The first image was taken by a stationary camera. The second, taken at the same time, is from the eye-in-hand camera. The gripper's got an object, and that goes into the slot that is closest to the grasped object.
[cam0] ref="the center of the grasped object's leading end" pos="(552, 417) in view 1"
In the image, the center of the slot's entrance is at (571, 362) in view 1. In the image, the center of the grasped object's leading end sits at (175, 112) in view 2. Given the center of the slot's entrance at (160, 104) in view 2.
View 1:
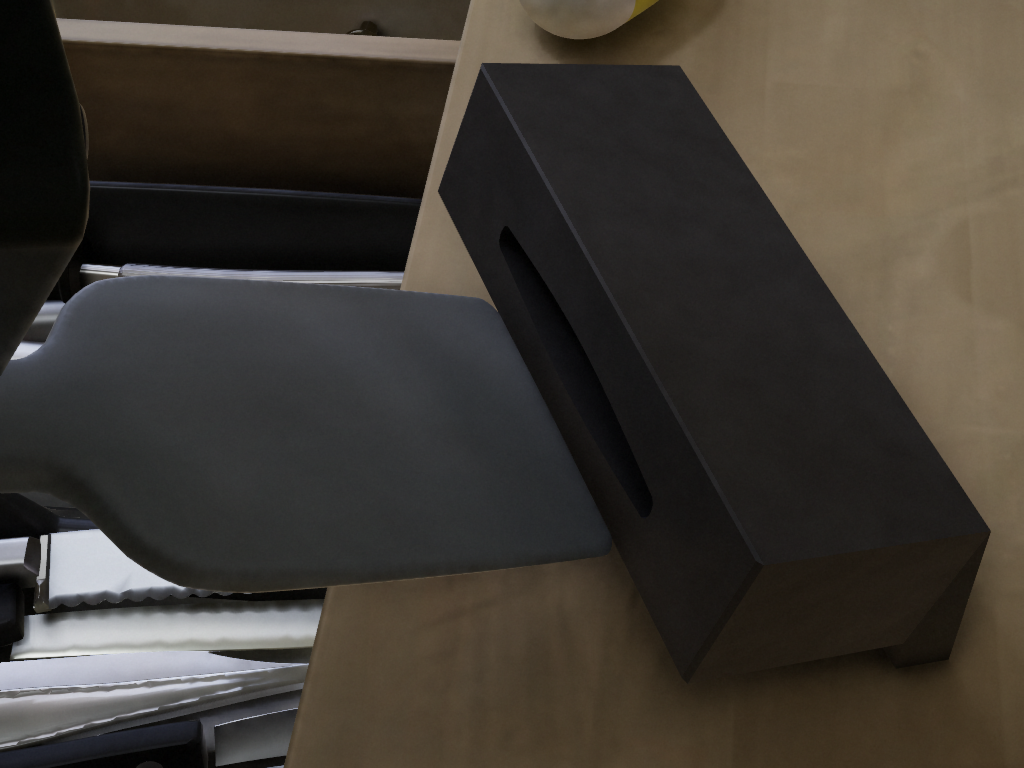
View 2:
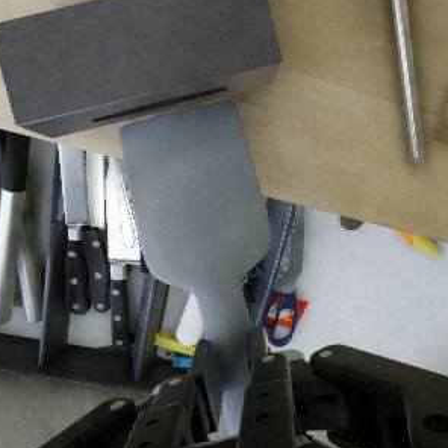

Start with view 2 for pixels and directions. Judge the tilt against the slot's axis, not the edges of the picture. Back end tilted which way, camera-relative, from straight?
Toward the camera.
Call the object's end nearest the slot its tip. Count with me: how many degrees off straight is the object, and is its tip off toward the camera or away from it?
6 degrees, away from the camera.
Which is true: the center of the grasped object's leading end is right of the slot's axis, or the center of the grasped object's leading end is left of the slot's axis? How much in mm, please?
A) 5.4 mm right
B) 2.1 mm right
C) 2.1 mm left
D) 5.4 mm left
A
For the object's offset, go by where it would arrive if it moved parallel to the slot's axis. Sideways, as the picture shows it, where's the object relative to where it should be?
Too far right
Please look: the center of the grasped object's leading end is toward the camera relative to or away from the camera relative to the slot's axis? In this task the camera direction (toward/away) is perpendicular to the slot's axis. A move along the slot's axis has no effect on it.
Away
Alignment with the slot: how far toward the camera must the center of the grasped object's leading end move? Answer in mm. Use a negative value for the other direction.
7.0
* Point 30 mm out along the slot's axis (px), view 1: (395, 376)
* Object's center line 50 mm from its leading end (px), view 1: (256, 424)
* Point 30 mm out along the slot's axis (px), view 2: (178, 171)
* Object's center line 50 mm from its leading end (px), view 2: (202, 218)
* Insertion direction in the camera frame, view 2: [-0.24, -0.97, -0.03]
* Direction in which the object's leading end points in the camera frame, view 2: [-0.25, -0.97, 0.07]
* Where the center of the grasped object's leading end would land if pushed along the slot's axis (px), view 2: (174, 106)
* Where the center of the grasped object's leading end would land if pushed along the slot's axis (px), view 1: (567, 416)
